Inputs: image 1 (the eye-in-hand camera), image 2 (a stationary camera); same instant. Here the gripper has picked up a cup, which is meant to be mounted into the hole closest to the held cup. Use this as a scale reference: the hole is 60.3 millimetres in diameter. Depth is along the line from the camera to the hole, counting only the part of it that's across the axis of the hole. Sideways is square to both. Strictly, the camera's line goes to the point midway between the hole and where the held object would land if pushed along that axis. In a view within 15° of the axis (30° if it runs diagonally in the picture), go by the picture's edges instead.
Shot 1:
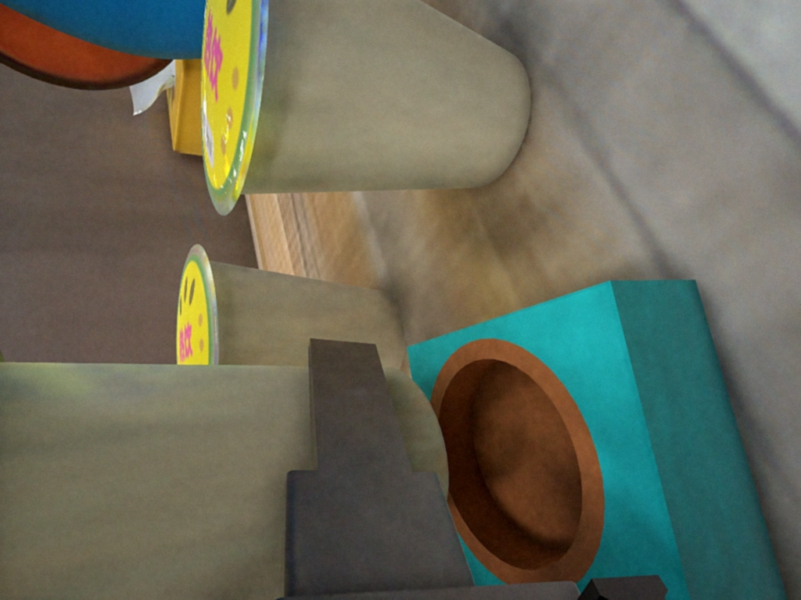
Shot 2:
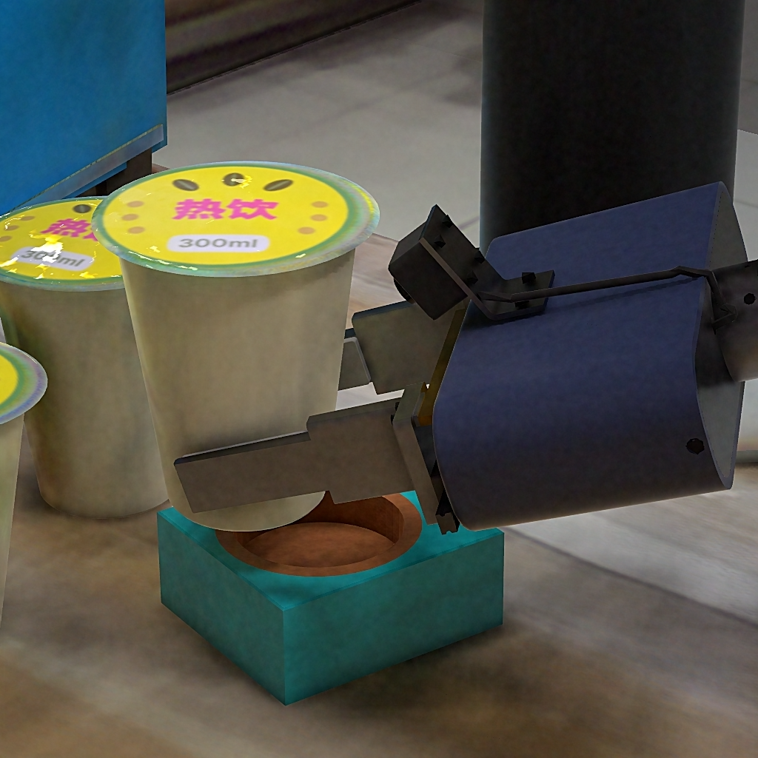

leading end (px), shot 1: (402,449)
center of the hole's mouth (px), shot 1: (497,459)
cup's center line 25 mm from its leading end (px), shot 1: (331,466)
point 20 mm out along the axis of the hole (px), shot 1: (443,473)
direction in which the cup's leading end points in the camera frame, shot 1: [0.86, -0.05, 0.51]
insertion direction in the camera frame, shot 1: [0.85, -0.03, 0.52]
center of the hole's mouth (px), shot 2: (318,524)
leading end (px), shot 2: (246,493)
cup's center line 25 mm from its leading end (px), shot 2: (244,430)
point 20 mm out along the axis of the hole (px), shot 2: (317,474)
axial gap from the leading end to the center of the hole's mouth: 1.75 cm
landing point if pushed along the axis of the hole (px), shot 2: (248,538)
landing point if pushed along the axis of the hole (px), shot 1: (445,439)
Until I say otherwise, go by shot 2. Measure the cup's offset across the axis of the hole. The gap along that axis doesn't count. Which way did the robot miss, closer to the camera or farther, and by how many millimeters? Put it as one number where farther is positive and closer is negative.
-8.5 mm
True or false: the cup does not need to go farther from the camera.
False
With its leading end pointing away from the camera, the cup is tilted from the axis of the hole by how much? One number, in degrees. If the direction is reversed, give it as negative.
1
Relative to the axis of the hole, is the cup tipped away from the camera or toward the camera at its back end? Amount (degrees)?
toward, 1 degree
